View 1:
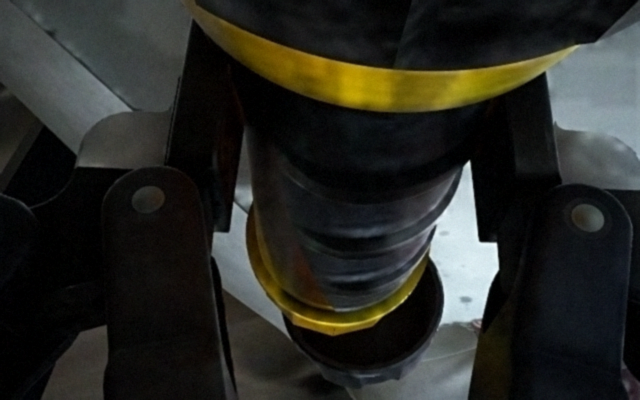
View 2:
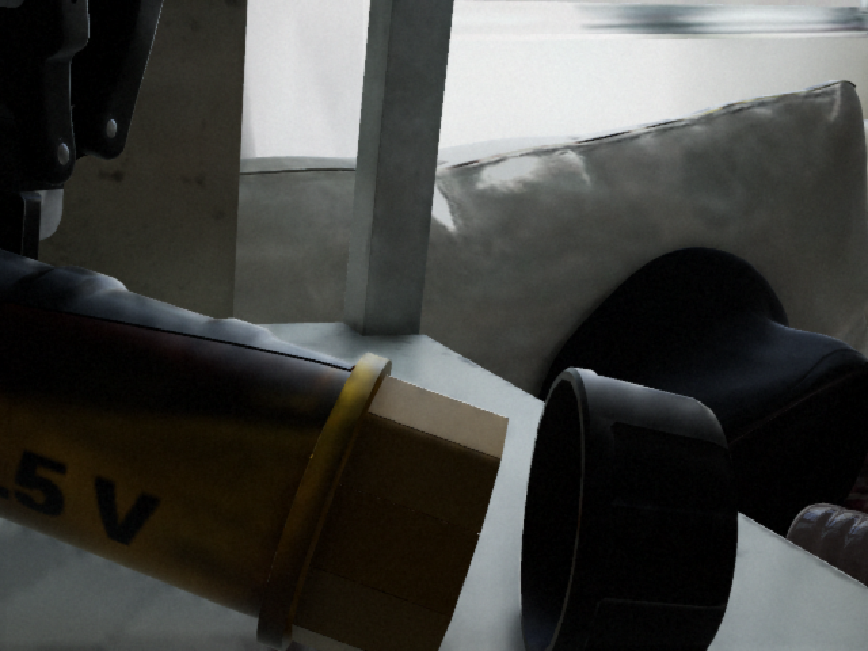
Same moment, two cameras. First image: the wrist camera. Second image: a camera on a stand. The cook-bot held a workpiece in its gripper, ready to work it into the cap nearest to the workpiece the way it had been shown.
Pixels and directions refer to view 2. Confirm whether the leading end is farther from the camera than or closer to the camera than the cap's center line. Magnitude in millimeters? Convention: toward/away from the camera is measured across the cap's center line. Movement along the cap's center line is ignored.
Closer, 5.6 mm

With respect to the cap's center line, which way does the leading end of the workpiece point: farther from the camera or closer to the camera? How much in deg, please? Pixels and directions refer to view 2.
Closer, 1 degree

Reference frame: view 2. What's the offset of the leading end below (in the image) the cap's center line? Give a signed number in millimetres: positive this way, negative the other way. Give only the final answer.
7.3

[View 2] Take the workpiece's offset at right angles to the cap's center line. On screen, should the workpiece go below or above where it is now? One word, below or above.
above

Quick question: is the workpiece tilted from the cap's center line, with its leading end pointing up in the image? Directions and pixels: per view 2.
No

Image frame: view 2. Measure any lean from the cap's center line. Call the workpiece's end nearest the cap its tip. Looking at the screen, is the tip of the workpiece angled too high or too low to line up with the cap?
Too low
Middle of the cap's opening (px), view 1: (361, 293)
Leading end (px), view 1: (334, 260)
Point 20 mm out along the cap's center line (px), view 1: (360, 264)
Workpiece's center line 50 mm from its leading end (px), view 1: (343, 197)
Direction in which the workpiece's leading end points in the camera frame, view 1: [-0.03, 0.38, 0.92]
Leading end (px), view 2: (463, 543)
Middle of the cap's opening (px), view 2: (547, 511)
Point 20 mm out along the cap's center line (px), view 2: (436, 495)
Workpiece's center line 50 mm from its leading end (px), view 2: (186, 444)
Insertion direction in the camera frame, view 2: [0.99, 0.14, 0.02]
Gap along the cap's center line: 14.7 mm
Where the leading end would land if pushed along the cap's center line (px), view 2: (549, 555)
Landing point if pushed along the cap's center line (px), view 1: (336, 281)
